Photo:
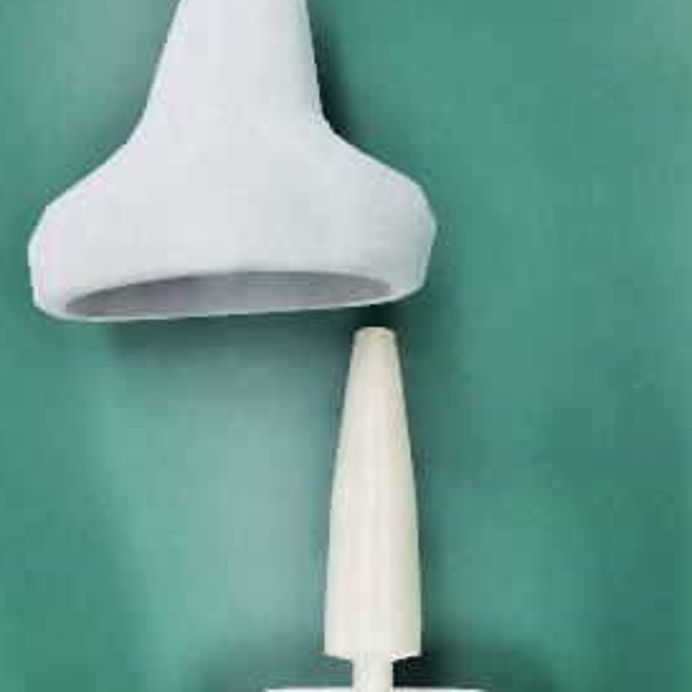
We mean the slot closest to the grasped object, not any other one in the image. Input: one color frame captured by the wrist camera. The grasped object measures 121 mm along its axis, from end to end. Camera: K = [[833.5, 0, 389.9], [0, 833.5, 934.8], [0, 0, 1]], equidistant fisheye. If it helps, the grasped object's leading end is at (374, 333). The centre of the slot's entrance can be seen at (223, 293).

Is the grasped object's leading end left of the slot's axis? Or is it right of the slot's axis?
right

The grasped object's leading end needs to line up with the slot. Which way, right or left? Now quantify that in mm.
left, 10.5 mm

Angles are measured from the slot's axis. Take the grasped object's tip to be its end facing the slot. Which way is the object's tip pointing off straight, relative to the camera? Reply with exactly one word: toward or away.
away

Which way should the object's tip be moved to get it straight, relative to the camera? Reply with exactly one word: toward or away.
toward

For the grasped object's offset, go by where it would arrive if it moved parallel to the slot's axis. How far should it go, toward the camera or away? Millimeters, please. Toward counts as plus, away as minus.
+5.6 mm

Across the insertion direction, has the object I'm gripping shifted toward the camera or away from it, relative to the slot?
It has shifted away from the camera.

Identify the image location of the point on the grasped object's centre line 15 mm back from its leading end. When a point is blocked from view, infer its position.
(373, 523)

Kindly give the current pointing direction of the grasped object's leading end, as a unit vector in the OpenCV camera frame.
[0.00, -0.95, -0.30]

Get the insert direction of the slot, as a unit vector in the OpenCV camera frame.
[0.03, -0.89, -0.45]

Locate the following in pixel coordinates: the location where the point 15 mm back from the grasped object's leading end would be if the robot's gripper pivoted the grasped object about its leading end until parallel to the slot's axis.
(369, 526)

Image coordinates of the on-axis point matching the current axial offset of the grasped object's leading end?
(222, 314)

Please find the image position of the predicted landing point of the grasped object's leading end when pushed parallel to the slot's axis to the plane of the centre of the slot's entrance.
(375, 314)

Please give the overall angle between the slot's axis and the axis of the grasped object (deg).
9°
